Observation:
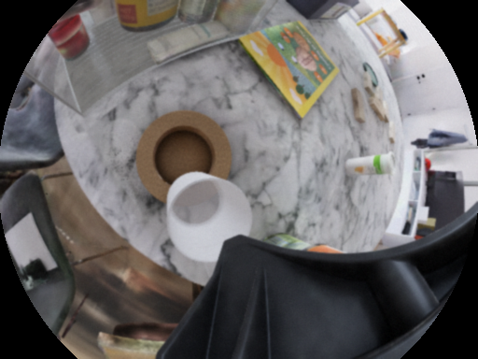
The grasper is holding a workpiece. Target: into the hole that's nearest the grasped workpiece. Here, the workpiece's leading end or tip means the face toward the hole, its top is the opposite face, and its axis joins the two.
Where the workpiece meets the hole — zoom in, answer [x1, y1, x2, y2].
[110, 70, 380, 340]
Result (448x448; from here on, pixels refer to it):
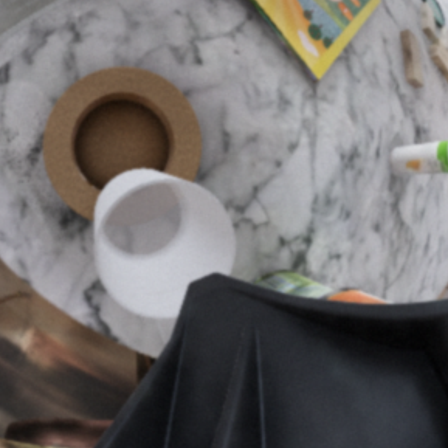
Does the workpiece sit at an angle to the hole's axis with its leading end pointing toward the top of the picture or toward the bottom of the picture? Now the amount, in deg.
8° up
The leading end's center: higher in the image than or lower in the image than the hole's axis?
Lower
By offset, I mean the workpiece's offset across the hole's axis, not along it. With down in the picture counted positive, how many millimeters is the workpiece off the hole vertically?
34.1 mm
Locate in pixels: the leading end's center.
(142, 216)
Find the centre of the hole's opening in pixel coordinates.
(123, 143)
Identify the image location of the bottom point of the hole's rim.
(122, 197)
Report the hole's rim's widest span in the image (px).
105
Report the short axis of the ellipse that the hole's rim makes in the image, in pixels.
103
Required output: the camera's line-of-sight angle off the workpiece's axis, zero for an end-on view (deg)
17
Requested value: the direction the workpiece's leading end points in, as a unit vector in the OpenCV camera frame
[-0.41, -0.13, 0.90]
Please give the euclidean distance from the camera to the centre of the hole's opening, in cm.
13.2 cm
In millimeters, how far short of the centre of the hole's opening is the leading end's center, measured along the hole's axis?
Can't tell exactly from nearly end-on: probably 0 to 10 mm. A side view would settle it.
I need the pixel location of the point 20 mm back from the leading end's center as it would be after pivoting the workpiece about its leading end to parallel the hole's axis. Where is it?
(147, 222)
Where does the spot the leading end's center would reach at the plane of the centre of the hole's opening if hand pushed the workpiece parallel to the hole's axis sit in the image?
(141, 215)
